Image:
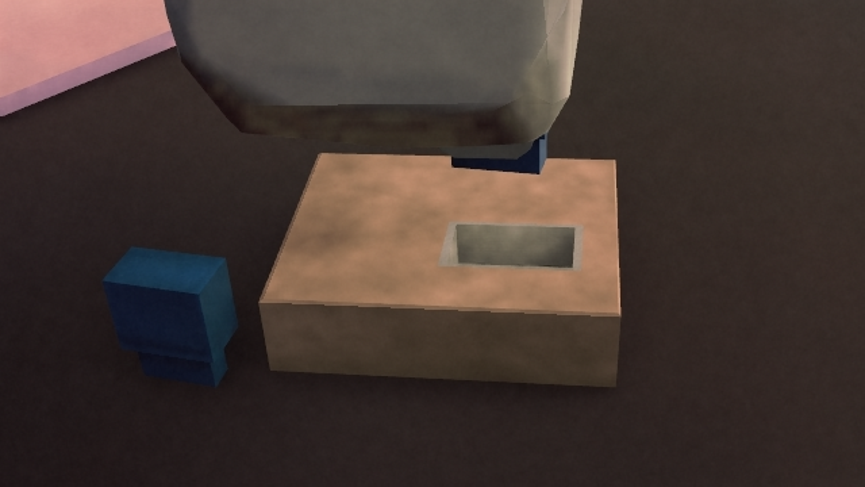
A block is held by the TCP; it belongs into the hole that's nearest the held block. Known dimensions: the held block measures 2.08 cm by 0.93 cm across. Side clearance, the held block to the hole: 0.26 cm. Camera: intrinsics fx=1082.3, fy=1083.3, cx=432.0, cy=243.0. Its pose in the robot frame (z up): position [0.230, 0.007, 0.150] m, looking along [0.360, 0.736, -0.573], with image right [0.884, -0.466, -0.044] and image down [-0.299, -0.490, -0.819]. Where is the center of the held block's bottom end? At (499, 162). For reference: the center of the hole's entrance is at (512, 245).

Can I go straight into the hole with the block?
Not yet. Roll the block 9 degrees counterclockwise, as seen from its rear end. Shift the block 2.5 mm right. Then push it straight in.

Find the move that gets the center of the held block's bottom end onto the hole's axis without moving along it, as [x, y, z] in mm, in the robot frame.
[3.0, 0.1, 0.0]

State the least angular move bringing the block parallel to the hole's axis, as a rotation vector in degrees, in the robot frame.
[1, 1, 0]

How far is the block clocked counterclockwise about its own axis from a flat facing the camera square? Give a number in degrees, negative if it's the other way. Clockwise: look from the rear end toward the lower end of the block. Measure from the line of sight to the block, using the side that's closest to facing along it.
-14

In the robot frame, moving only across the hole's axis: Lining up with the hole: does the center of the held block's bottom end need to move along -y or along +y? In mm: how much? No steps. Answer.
0.1 mm +y

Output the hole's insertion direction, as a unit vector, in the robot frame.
[0.00, 0.00, -1.00]
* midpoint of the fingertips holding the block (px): (494, 114)
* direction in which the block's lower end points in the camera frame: [0.07, 0.82, 0.57]
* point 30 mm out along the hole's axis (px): (511, 118)
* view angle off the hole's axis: 55 degrees
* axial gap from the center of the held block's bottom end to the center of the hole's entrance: 21.1 mm
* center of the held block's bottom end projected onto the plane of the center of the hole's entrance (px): (500, 249)
